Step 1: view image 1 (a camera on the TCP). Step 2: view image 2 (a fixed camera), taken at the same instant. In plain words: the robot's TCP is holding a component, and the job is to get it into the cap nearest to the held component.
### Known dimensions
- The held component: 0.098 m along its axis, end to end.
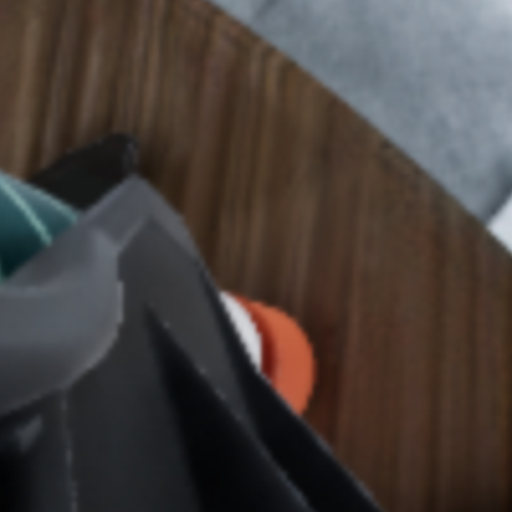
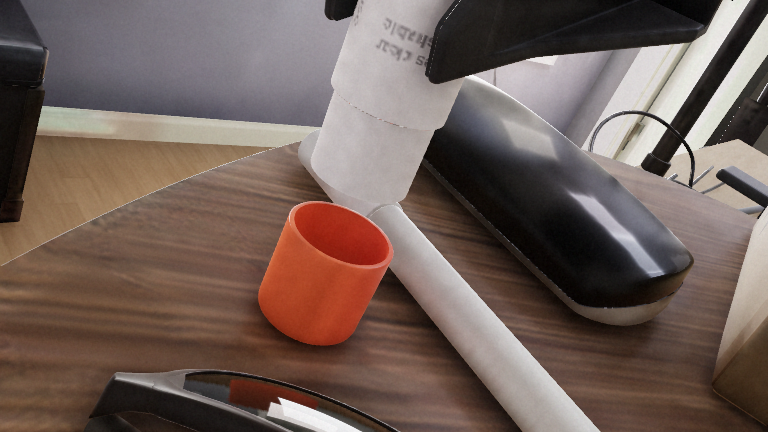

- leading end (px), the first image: (195, 358)
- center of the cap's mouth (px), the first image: (213, 365)
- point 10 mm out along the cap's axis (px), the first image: (191, 362)
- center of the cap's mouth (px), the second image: (342, 233)
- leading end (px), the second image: (359, 175)
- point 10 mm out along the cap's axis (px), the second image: (358, 198)
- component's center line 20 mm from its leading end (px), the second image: (389, 97)
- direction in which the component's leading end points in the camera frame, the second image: [-0.34, 0.82, 0.46]
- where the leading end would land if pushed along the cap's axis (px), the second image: (336, 225)
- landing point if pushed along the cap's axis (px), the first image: (227, 362)

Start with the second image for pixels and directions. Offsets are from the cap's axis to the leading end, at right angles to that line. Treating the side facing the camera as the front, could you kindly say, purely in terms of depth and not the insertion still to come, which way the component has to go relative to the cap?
Toward the front

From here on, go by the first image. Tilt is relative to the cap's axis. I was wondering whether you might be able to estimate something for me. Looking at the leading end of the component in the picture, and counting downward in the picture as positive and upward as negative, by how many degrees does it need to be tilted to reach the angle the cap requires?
-2.8°

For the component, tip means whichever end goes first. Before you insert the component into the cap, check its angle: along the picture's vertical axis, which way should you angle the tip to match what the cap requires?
Up
